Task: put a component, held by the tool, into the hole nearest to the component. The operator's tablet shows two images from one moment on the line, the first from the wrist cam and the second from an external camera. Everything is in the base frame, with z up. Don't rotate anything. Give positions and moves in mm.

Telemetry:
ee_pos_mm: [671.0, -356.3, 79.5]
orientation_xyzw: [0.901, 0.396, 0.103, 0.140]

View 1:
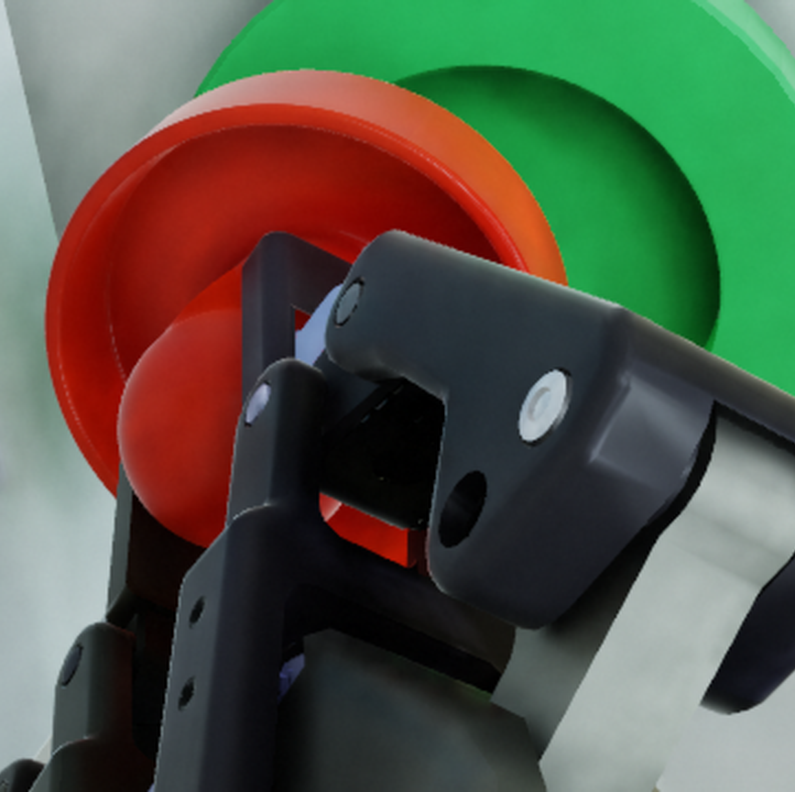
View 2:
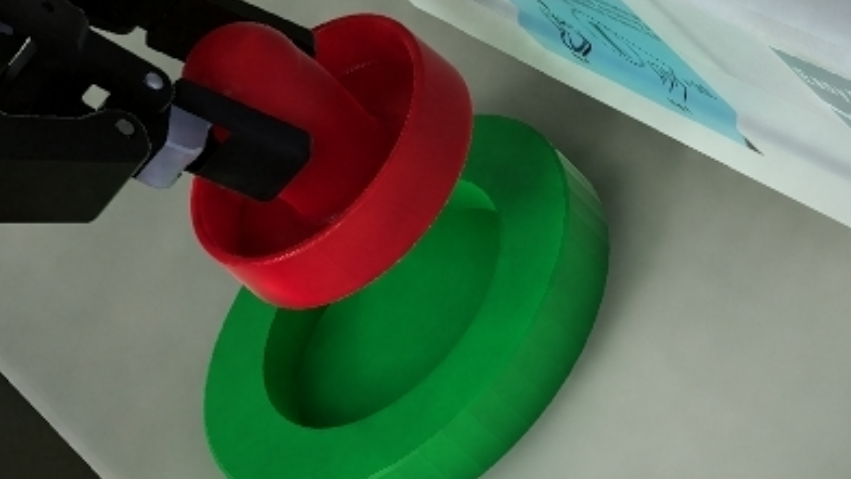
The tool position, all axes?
[671.0, -356.3, 79.5]
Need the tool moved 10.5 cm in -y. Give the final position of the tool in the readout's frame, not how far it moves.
[671.0, -461.3, 79.5]
